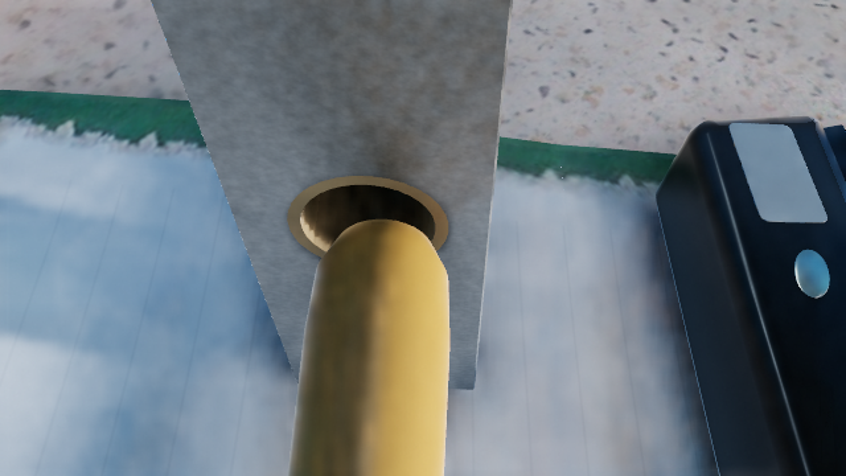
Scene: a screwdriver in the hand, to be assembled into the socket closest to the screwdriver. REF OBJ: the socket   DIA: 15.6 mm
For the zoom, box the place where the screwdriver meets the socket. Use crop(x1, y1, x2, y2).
crop(160, 36, 600, 476)
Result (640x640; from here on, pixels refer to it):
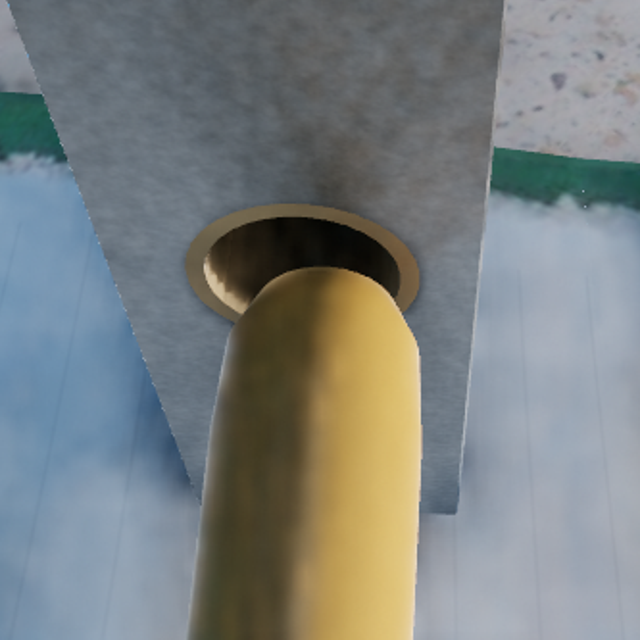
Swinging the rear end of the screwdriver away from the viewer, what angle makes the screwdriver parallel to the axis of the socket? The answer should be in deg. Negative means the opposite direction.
+8
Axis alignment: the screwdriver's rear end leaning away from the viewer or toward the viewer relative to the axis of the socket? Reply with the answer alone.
Toward
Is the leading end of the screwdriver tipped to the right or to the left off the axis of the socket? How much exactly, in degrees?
0°
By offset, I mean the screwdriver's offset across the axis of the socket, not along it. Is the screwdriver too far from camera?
No
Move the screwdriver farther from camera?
Yes
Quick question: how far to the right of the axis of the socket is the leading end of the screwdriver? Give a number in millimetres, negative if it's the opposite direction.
+2
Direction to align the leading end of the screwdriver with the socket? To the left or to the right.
Left
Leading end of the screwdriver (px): [326, 307]
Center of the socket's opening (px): [302, 277]
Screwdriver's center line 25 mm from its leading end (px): [302, 607]
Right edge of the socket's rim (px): [400, 285]
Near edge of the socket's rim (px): [306, 217]
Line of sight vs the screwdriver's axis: 48°
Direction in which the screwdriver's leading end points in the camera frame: [0.03, -0.74, 0.68]
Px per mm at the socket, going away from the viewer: 7.2
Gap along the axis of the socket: 3 mm
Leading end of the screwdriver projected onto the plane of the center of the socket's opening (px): [329, 274]
